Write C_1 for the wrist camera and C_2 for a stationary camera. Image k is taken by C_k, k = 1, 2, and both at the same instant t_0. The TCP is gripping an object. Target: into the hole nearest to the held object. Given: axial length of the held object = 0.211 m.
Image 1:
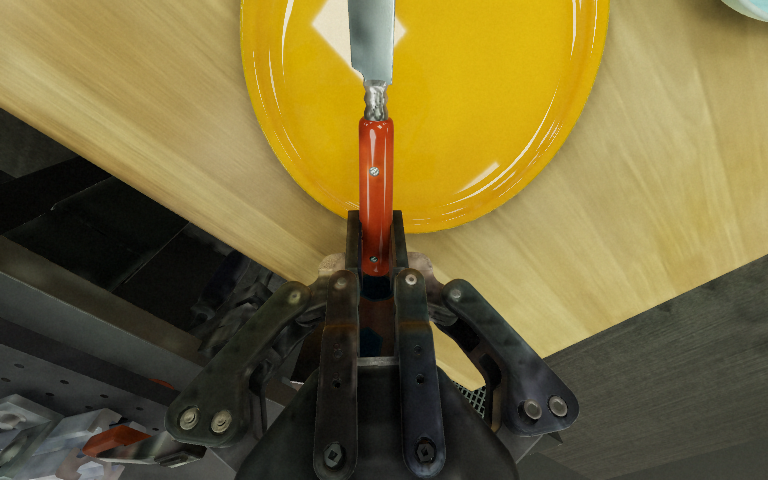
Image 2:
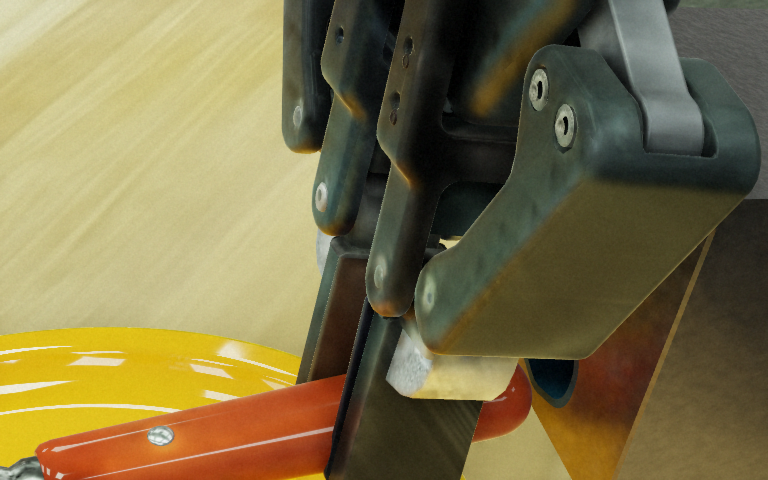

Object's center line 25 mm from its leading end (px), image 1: x=375, y=240
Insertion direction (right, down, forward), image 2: [0.92, -0.02, 0.39]
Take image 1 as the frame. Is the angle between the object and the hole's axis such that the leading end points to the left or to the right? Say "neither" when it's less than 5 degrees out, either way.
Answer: neither
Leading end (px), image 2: x=526, y=384
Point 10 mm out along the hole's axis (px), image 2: x=496, y=348
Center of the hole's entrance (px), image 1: x=375, y=286
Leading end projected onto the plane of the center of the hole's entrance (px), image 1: x=375, y=275
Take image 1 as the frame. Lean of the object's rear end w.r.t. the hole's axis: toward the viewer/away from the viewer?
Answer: Away
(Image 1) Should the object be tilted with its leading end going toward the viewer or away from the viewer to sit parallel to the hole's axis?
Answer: Away
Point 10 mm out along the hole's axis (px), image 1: x=375, y=277
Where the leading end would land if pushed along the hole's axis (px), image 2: x=539, y=383
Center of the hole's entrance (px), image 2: x=548, y=345
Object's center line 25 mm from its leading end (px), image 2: x=394, y=411
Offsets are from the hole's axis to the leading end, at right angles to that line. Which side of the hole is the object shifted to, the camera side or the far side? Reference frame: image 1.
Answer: The far side, 8 mm.
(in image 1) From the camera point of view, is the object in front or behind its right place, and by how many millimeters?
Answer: Behind, 8 mm
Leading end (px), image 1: x=375, y=273
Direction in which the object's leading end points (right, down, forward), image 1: [-0.02, 0.78, 0.62]
